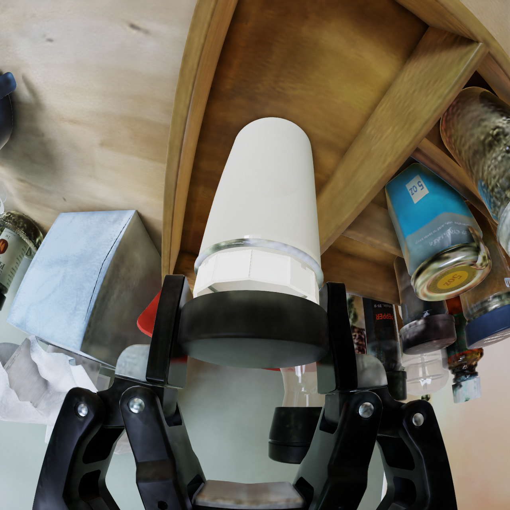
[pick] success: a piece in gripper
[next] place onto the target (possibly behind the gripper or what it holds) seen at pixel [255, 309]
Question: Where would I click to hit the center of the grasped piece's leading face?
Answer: (254,320)

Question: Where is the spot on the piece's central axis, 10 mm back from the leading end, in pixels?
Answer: (253,348)

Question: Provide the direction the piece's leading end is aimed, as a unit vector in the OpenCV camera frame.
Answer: [0.03, -0.82, 0.57]

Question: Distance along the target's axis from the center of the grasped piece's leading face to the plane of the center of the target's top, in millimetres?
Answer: 4 mm

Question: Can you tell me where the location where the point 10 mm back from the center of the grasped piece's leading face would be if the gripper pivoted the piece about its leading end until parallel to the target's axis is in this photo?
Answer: (251,348)

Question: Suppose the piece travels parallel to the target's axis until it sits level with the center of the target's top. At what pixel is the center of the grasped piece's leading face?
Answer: (255,311)

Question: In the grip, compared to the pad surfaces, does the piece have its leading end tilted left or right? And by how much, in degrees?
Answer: Left, 0.1°

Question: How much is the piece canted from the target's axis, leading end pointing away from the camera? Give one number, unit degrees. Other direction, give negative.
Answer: -0.7

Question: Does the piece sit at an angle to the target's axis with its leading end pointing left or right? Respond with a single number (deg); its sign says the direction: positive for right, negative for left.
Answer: -3.5

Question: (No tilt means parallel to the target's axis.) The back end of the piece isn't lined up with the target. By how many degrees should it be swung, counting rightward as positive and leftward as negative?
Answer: -3.5°
